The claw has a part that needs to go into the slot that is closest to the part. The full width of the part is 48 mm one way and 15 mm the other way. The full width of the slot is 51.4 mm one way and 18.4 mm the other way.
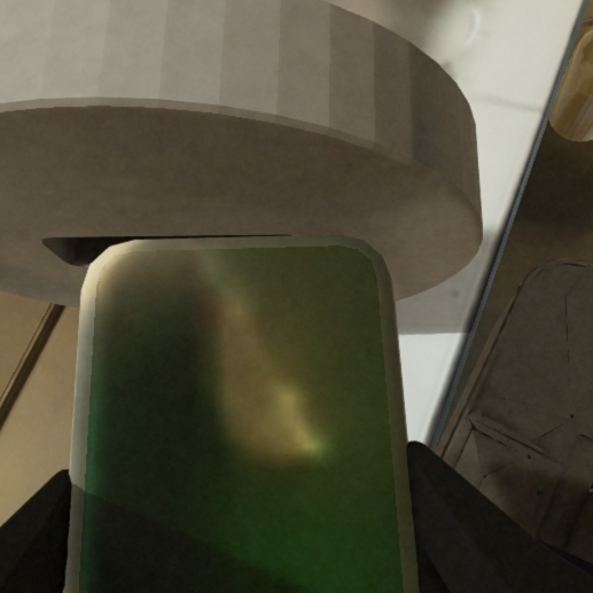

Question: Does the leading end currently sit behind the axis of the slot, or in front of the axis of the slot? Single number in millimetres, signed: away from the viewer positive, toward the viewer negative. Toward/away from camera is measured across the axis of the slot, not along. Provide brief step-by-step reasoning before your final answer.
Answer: Leading end at (238, 246), slot at (178, 252)
Gap along the axis ≈ 7.0 mm
Pushed straight in, it lands at (240, 207)
Its miss has a component of 48.6 px toward the viewer
Scale that way ≈ 1.9 px/mm
Offset = 48.6 / 1.9 = 25.6 mm
So: -25.6
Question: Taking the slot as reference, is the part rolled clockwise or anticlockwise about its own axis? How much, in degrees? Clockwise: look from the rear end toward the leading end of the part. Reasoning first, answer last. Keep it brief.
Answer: Across its leading end, its midline runs from (112, 250) to (363, 243)
Matched to the slot, that would run from (116, 255) to (364, 237)
So it's rolled about 7° clockwise
So: clockwise, 7 deg
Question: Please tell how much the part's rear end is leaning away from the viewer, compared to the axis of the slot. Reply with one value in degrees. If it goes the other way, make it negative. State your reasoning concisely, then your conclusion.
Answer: If it were straight, the part would be seen about 71° from end-on
It's seen about 70° from end-on
Its rear end leans 71 - 70 = 1° toward the viewer, so its leading end points away from the viewer
So: -1
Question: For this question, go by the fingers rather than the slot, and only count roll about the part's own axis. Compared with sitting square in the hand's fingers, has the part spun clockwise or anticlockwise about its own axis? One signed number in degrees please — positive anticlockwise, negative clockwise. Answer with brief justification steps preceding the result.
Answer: Across its leading end, its midline runs from (112, 250) to (363, 243)
Square in the fingers, that would run from (112, 249) to (362, 244)
So it's rolled about 1° anticlockwise
So: 1
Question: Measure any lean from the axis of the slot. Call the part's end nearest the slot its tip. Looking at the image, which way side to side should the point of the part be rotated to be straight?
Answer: Right
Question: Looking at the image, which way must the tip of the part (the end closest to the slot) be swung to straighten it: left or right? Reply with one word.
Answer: right
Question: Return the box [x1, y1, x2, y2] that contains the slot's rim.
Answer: [34, 234, 312, 267]
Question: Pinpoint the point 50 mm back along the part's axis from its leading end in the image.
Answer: (243, 585)
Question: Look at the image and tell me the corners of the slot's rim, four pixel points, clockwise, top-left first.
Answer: (34, 237), (304, 234), (312, 265), (70, 267)
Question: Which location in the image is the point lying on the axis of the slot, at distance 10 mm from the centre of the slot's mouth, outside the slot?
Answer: (174, 301)
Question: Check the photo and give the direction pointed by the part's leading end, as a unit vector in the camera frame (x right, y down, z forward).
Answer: [-0.03, -0.93, 0.37]
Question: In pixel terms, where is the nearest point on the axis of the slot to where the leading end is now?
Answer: (175, 286)
